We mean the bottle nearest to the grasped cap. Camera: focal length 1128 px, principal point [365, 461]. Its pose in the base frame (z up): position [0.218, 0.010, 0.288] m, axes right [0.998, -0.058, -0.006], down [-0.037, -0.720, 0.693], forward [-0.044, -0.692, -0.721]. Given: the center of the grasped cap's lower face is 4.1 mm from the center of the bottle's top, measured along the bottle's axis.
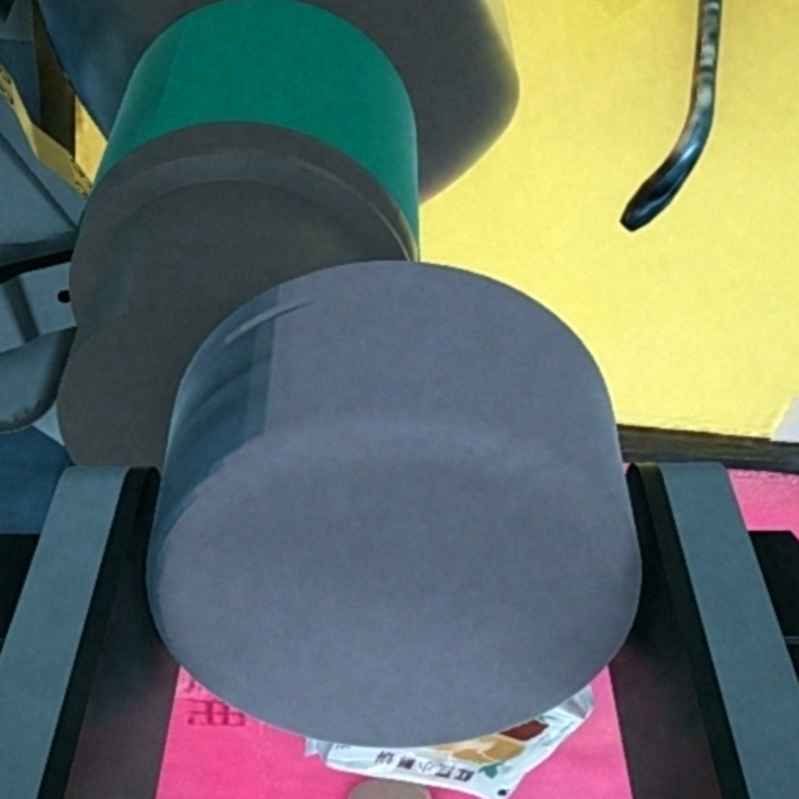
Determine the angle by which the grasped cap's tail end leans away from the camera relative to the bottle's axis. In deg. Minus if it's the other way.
-1

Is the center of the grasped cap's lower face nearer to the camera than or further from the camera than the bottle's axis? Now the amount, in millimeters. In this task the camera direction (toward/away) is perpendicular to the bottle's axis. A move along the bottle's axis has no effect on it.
nearer, 4 mm

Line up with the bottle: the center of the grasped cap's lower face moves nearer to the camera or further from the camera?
further

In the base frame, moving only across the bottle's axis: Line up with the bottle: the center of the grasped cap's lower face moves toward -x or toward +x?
-x

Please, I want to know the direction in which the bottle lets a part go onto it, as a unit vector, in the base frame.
[0.00, 0.00, -1.00]

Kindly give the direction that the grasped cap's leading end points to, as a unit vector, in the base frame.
[0.01, -0.02, -1.00]

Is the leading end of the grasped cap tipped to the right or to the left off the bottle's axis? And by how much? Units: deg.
right, 1 deg
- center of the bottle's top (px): [224, 434]
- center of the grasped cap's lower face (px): [392, 443]
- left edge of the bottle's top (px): [55, 423]
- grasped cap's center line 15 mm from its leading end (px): [392, 566]
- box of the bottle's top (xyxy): [54, 297, 390, 545]
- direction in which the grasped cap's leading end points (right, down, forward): [0.02, -0.68, 0.74]
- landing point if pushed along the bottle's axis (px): [391, 413]
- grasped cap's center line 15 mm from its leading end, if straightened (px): [394, 569]
